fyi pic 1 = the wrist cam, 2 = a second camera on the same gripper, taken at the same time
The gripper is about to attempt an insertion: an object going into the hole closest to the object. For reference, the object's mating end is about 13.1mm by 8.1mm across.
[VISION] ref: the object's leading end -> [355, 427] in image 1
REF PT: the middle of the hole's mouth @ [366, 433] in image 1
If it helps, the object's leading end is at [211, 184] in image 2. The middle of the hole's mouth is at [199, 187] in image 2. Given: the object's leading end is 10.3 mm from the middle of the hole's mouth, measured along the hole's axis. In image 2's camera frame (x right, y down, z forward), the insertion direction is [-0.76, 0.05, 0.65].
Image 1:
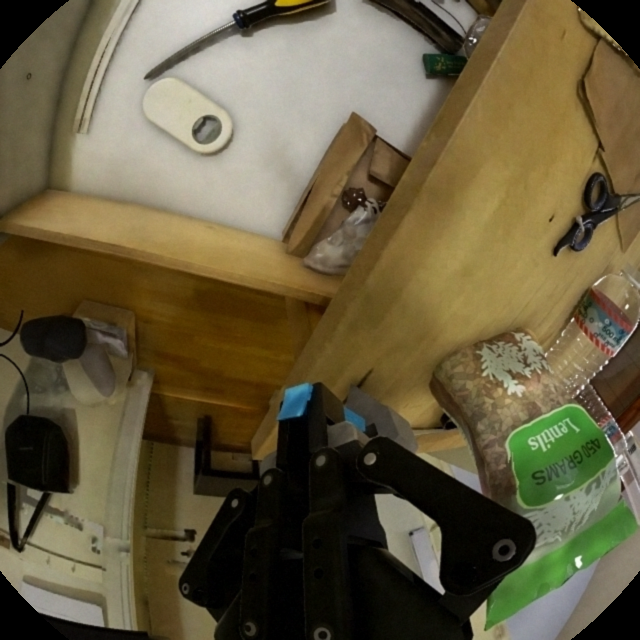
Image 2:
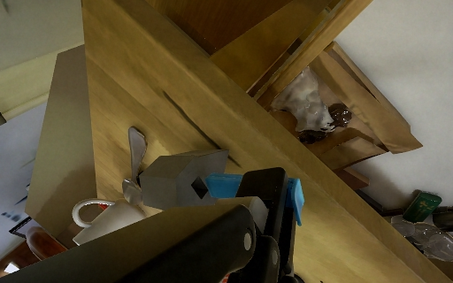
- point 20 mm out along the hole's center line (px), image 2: [222, 190]
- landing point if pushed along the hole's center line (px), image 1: [363, 431]
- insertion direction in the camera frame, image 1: [0.57, 0.54, 0.62]
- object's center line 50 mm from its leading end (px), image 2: [286, 193]
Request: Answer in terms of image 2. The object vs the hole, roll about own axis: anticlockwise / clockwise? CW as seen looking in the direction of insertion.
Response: clockwise
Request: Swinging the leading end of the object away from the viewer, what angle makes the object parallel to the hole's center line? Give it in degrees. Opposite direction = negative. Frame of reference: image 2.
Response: 0.2
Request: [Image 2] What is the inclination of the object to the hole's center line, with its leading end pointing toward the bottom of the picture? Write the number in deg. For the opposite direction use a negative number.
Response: -0.5
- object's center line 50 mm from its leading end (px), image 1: [304, 398]
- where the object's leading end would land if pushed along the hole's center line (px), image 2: [200, 183]
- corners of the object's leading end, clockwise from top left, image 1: [345, 423], [365, 418], [365, 431], [345, 435]
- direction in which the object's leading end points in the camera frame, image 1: [0.56, 0.54, 0.62]
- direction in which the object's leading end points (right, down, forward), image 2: [-0.76, 0.04, 0.65]
